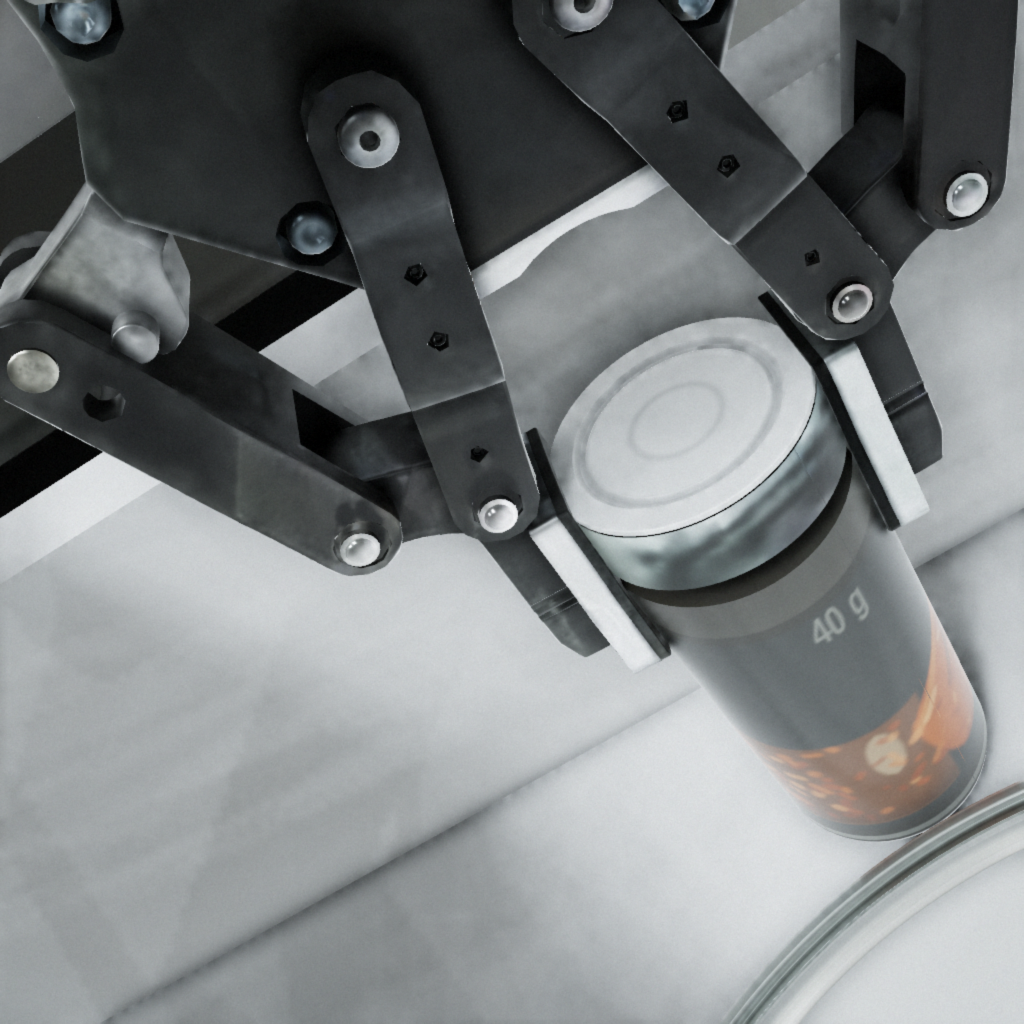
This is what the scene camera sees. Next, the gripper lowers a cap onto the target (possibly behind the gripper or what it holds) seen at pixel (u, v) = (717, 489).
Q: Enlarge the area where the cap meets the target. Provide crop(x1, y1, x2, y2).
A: crop(540, 250, 960, 670)
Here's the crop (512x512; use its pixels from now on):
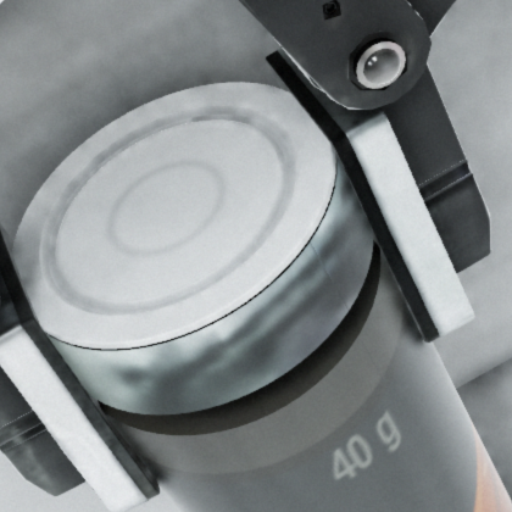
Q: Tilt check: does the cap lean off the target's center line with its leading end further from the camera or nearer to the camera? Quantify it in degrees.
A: 6.8° nearer
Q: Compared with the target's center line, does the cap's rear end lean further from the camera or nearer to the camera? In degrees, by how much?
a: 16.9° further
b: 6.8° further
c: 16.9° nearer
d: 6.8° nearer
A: b
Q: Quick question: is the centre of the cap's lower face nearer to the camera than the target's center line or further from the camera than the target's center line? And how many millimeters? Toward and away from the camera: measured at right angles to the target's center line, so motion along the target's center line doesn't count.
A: 0.3 mm nearer
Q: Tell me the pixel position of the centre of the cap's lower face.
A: (209, 278)
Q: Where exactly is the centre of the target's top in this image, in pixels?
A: (215, 291)
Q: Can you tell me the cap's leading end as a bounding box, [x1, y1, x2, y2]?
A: [58, 155, 372, 414]
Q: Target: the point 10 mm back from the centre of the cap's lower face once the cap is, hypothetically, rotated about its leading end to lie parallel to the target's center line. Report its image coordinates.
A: (178, 229)
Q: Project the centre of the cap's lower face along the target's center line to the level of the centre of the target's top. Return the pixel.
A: (217, 292)
